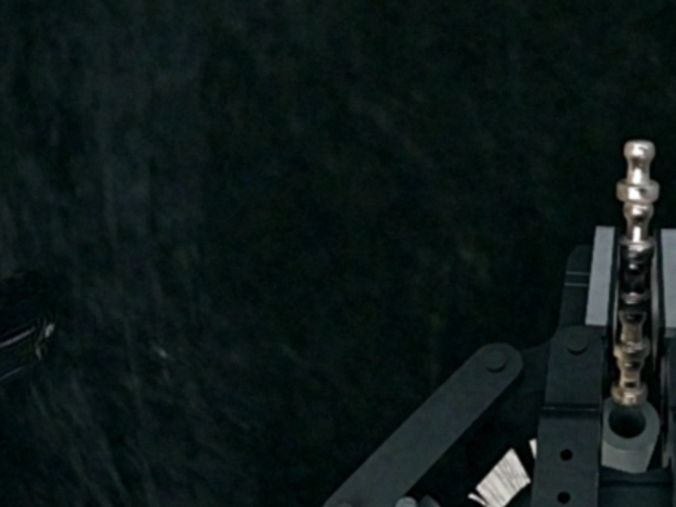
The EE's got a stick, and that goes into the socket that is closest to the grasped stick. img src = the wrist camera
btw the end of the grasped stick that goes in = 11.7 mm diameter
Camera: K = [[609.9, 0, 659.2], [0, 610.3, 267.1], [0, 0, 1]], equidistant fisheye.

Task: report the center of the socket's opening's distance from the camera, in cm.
19.9 cm
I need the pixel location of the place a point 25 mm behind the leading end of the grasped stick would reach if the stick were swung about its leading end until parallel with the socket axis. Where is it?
(640, 351)
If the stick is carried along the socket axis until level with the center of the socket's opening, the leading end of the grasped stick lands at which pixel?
(626, 407)
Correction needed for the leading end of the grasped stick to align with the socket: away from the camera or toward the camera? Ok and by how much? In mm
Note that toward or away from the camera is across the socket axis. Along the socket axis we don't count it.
5.3 mm toward
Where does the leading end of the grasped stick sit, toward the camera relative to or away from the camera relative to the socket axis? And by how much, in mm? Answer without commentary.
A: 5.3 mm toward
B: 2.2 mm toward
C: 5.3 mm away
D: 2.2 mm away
C
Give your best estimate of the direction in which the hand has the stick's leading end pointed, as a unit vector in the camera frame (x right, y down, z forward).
[-0.05, 0.93, 0.37]
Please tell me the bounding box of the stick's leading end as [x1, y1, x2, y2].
[611, 387, 647, 407]
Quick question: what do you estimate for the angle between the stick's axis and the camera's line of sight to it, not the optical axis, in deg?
55.9
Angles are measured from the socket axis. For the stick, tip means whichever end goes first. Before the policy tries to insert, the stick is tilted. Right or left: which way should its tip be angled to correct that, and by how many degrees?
Left, 9.7 degrees
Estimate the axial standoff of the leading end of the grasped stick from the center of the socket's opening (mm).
6.2
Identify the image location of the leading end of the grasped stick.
(629, 397)
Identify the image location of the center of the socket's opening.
(627, 421)
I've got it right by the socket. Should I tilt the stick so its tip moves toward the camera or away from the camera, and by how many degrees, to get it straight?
Tip away from the camera, 22.0°
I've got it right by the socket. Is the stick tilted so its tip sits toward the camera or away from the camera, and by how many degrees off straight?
Tip toward the camera, 22.0°
